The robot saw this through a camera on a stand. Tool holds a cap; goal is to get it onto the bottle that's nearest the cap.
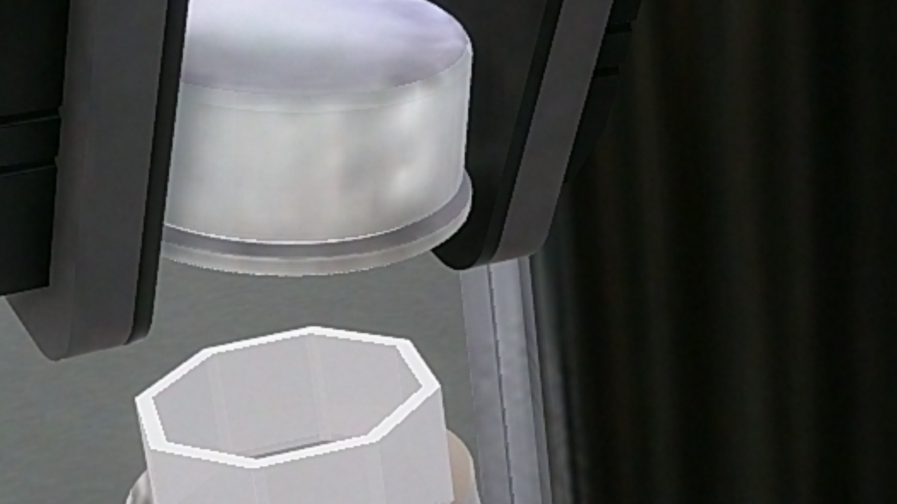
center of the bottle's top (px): (285, 391)
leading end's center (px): (274, 189)
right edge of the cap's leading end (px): (468, 191)
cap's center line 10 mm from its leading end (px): (279, 71)
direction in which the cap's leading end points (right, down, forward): [-0.06, 0.90, 0.43]
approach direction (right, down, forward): [0.13, 0.92, 0.37]
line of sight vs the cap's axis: 66.3°
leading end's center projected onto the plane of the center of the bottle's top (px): (303, 384)

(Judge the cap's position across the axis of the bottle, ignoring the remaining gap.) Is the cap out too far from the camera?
Yes

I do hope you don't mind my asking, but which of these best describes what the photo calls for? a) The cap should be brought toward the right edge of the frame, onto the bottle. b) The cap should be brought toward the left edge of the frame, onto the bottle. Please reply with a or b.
b

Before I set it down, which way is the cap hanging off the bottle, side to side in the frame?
Right

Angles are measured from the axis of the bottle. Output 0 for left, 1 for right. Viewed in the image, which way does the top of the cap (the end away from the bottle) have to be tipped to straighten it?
0

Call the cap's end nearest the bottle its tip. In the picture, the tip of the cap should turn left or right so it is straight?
right

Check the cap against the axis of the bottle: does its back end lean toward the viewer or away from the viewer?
toward

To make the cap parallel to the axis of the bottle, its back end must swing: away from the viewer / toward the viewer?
away
